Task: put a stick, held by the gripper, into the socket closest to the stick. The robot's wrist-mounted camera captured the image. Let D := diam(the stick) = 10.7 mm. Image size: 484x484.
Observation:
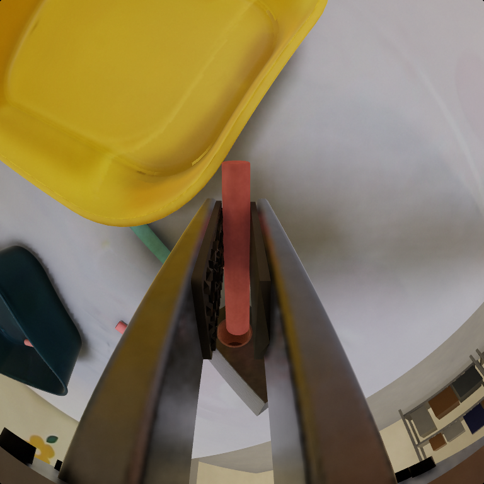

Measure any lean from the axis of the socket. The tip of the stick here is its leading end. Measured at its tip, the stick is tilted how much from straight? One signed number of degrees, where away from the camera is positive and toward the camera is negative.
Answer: -14.3°
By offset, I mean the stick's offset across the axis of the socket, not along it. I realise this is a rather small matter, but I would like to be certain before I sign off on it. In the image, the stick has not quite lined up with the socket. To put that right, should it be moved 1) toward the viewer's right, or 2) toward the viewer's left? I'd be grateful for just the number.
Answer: 2
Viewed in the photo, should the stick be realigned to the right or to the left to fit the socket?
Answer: Left
